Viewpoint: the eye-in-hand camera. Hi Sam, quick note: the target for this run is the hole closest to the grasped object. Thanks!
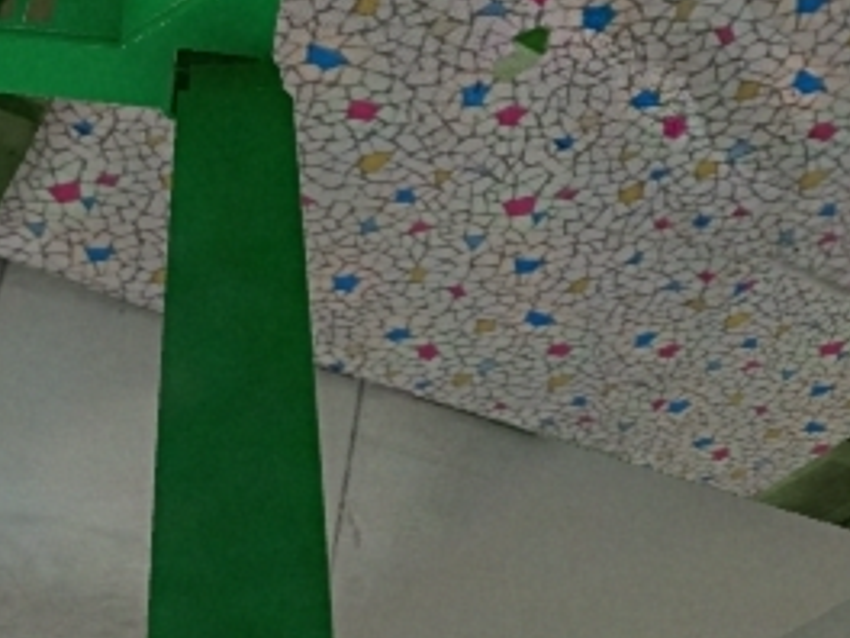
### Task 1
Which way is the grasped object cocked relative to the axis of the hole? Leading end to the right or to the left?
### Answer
left

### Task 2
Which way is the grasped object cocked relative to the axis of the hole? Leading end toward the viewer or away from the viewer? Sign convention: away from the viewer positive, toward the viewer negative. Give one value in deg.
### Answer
10

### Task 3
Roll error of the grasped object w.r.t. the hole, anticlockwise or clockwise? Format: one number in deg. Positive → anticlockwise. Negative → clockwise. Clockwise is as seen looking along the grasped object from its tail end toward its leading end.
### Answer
8

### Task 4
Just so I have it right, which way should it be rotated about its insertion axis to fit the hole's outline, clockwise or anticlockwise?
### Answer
Clockwise
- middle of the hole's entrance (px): (216, 87)
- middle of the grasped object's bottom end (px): (236, 100)
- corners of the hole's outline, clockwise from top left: (174, 47), (266, 58), (255, 124), (168, 114)
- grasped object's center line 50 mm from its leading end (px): (239, 293)
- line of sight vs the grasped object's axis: 33 degrees
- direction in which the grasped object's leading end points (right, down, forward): [-0.01, -0.65, 0.76]
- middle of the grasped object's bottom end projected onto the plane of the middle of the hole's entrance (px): (237, 88)
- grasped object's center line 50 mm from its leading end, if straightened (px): (218, 331)
